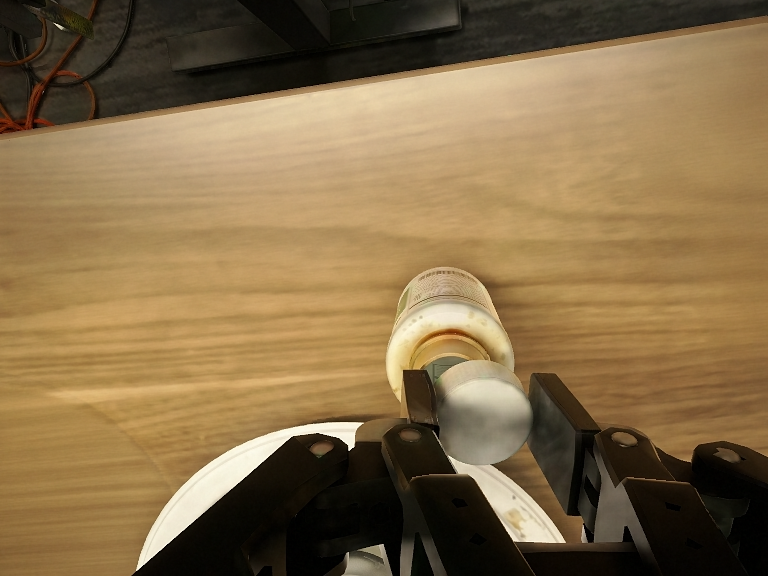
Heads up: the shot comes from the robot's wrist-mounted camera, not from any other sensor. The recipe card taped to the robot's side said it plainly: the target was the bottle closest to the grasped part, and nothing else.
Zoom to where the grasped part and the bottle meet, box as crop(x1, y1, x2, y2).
crop(350, 310, 580, 540)
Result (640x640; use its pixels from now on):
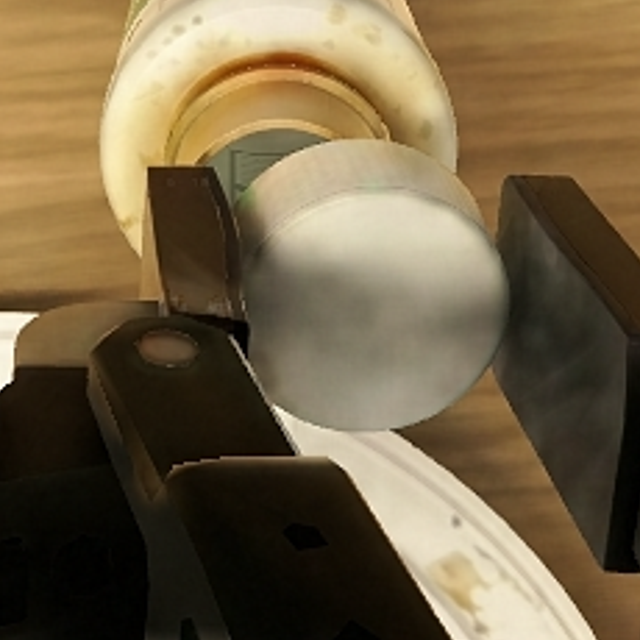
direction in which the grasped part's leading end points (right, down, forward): [-0.04, -0.30, 0.95]
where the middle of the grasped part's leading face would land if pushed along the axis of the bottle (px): [346, 238]
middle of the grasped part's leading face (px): [349, 260]
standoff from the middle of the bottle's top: 5.8 mm

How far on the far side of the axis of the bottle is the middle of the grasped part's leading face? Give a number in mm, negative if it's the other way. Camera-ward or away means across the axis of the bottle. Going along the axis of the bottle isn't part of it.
2.9

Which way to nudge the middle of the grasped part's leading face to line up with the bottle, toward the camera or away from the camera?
toward

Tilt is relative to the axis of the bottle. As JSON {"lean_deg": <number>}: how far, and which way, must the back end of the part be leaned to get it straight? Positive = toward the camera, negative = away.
{"lean_deg": 7}

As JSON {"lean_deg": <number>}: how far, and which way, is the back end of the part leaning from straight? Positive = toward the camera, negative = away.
{"lean_deg": -7}

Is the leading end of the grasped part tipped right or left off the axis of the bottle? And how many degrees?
6° left

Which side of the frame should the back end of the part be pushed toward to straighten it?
Left
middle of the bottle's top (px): [282, 219]
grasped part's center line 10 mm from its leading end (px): [369, 310]
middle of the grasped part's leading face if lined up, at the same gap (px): [284, 240]
